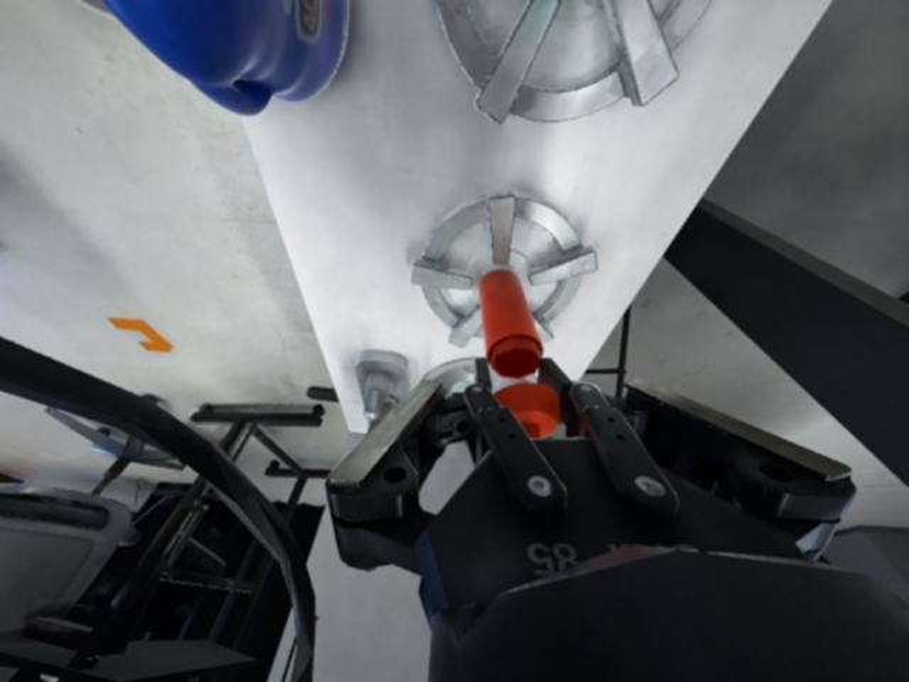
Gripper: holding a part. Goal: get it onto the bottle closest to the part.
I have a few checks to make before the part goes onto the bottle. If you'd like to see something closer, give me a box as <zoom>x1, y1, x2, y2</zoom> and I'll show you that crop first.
<zoom>450, 310, 600, 460</zoom>
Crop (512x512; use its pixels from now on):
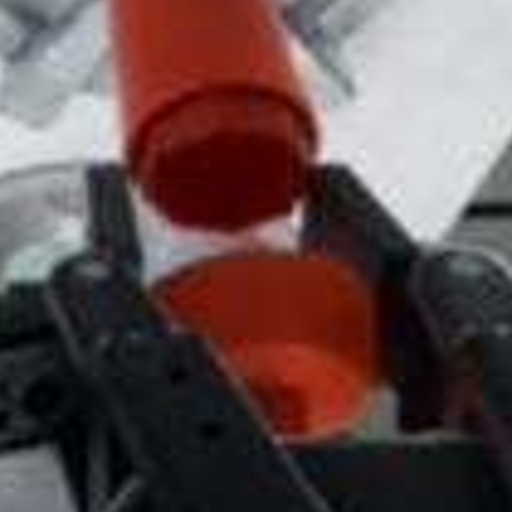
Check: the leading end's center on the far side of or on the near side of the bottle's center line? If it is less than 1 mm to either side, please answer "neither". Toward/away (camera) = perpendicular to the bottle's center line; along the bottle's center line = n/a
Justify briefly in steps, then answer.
Leading end at (246, 320), bottle at (227, 186)
Gap along the axis ≈ 30.5 mm
Pushed straight on, it lands at (222, 165)
Its miss has a component of 20.7 px to the near side
Scale that way ≈ 3.84 px/mm
Offset = 20.7 / 3.84 = 5.4 mm
Answer: near side
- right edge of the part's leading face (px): (372, 304)
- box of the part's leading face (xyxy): [124, 246, 372, 382]
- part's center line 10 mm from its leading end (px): (257, 382)
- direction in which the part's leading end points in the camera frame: [0.02, -0.70, 0.72]
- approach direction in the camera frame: [0.04, -0.70, 0.71]
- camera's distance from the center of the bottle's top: 16.9 cm
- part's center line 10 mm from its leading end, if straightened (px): (256, 382)
